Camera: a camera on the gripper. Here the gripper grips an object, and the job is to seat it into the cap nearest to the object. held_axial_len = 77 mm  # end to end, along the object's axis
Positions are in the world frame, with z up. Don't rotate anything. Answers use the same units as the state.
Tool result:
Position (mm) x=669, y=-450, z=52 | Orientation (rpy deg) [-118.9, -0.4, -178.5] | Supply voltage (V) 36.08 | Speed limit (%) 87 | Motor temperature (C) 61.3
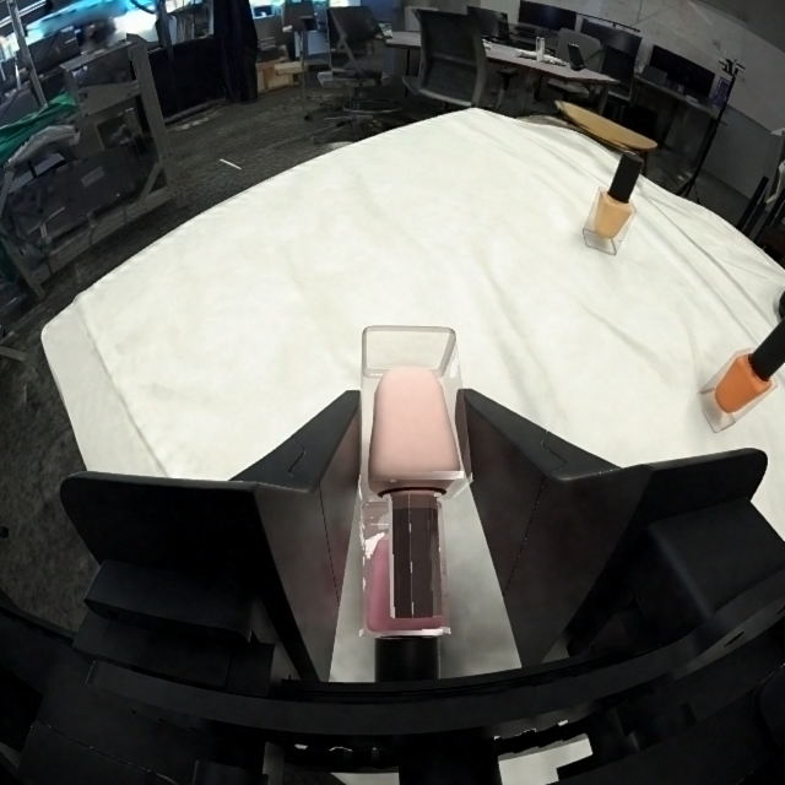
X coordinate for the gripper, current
669 mm

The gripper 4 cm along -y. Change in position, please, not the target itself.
x=0, y=-40, z=0
